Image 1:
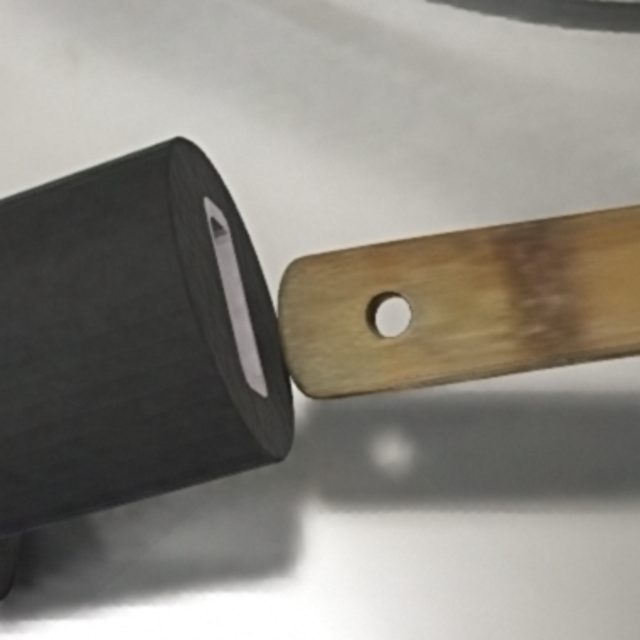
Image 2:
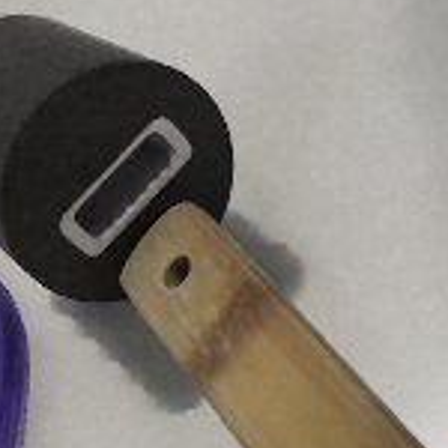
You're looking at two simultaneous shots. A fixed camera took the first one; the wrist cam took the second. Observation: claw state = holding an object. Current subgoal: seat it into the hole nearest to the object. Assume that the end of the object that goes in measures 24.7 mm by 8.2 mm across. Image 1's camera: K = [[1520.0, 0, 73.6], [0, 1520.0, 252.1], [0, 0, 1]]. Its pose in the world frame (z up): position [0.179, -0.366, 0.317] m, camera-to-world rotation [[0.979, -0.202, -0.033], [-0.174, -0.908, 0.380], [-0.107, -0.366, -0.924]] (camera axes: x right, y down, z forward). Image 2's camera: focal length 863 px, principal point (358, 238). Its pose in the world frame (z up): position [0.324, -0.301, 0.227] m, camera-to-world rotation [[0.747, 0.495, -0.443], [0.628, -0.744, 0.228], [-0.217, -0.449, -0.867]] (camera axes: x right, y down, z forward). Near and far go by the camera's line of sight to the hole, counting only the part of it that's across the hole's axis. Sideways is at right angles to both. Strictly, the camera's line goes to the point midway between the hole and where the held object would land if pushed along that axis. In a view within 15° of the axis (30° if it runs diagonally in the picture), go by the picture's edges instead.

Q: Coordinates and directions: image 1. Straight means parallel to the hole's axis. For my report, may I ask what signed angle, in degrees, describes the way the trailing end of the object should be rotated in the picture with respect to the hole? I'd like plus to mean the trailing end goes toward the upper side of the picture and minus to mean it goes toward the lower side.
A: +8°

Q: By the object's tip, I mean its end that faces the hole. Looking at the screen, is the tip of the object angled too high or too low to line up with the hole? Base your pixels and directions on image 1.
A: Too high

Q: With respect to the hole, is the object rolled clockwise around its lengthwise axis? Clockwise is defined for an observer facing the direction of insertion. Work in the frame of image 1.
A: No

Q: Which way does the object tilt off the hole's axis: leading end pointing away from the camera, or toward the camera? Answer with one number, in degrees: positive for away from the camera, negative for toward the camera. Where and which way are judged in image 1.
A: 3

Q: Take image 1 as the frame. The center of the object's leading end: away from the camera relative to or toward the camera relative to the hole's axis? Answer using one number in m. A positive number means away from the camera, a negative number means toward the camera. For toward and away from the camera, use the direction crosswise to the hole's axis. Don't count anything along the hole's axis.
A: 0.0106

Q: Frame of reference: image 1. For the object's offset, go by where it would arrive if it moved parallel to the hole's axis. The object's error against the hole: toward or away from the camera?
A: Away
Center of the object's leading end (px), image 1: (281, 333)
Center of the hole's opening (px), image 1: (235, 296)
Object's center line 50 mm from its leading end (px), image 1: (583, 289)
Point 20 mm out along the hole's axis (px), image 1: (350, 259)
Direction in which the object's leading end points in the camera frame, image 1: [-0.92, 0.16, 0.36]
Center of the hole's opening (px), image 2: (128, 186)
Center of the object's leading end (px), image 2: (155, 239)
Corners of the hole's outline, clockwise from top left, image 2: (155, 126), (183, 157), (100, 246), (68, 217)
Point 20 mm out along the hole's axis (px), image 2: (172, 215)
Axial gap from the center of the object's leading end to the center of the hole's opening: 0.0033 m
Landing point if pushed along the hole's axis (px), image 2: (148, 234)
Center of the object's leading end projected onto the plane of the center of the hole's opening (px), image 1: (263, 339)
